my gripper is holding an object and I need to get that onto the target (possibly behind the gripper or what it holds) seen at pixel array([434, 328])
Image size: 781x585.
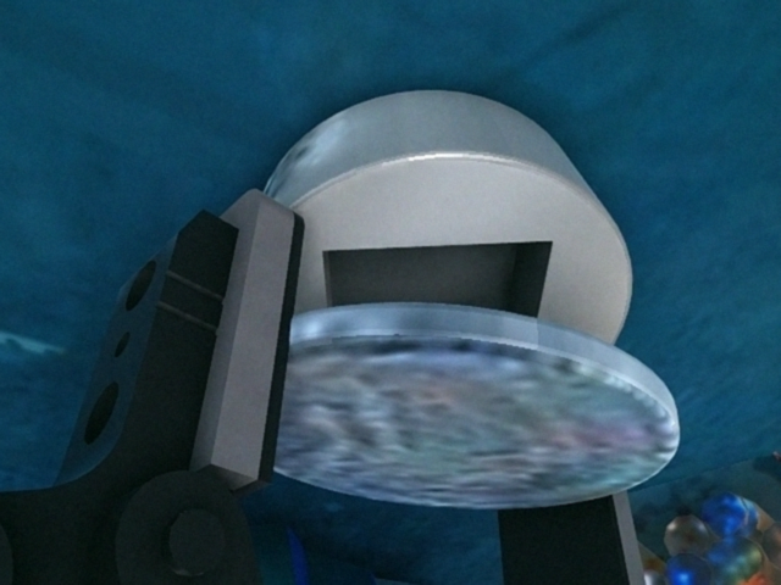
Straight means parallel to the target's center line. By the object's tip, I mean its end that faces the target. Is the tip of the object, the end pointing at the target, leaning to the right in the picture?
Yes
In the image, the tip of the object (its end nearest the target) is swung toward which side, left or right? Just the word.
right
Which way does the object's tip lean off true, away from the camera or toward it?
Toward
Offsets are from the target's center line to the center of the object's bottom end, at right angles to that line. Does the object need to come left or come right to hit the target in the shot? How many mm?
Right, 1.9 mm
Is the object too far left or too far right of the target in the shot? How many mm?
Left, 1.9 mm
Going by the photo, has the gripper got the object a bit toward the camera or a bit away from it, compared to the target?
A bit away from the camera, 5.5 mm.
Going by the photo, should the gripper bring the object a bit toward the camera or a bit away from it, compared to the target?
A bit toward the camera, 5.5 mm.
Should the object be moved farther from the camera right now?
No
